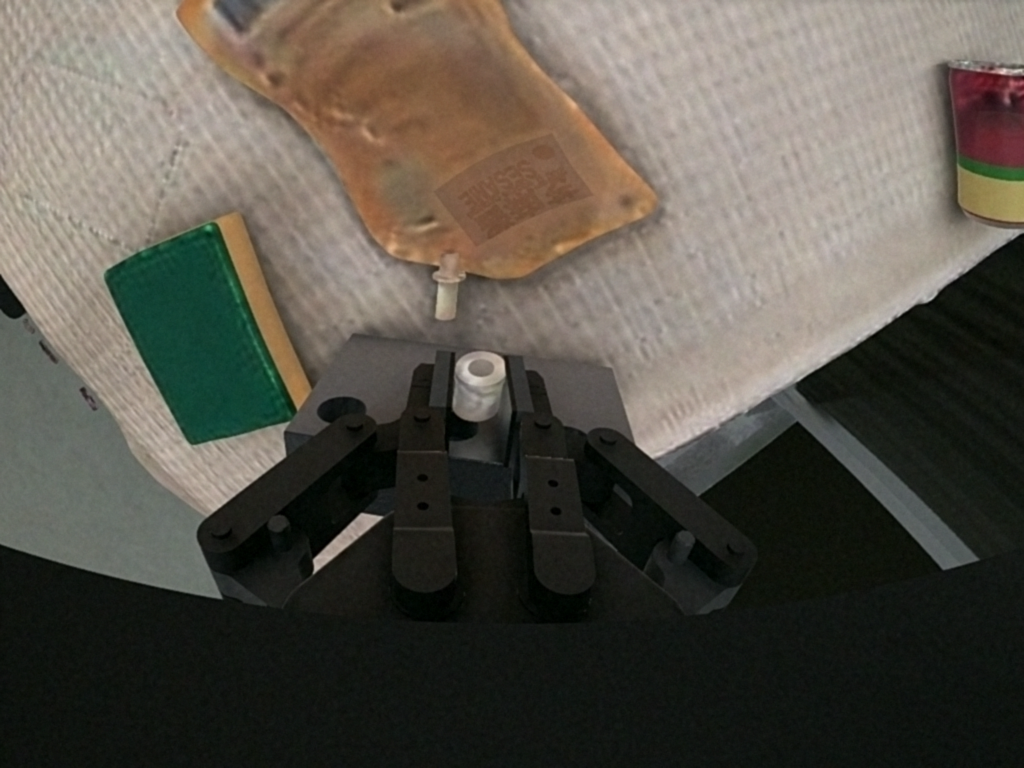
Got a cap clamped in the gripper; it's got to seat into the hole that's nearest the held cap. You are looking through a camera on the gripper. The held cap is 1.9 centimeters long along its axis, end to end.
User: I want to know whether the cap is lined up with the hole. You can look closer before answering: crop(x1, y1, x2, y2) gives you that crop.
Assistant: crop(390, 340, 520, 470)
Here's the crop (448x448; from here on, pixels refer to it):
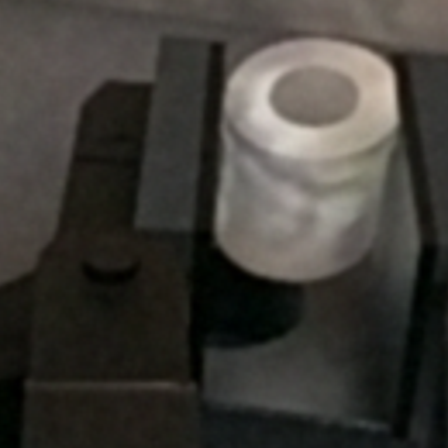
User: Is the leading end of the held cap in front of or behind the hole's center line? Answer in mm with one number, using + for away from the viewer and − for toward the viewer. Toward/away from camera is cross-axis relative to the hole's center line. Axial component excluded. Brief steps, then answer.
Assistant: Leading end at (290, 234), hole at (218, 295)
Gap along the axis ≈ 6.2 mm
Pushed straight in, it lands at (284, 284)
Its miss has a component of 18.2 px away from the viewer
Scale that way ≈ 5.32 px/mm
Offset = 18.2 / 5.32 = 3.4 mm
Final answer: +3.4
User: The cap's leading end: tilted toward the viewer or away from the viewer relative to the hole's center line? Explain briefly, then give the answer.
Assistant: Leading end at (290, 234)
10 mm back along its center line: (302, 160)
If it were straight, that would be at (300, 149)
The difference has a component of 9.2 px toward the viewer
At about 4.88 px/mm, that's 9.2 / 4.88 = 1.9 mm
Its tail end leans asin(1.9 / 10) = 11° that way, so its leading end points away from the viewer
Final answer: away
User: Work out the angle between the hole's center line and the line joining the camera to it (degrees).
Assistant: 56 deg
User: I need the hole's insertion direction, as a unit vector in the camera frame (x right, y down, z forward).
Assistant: [-0.14, 0.87, 0.48]
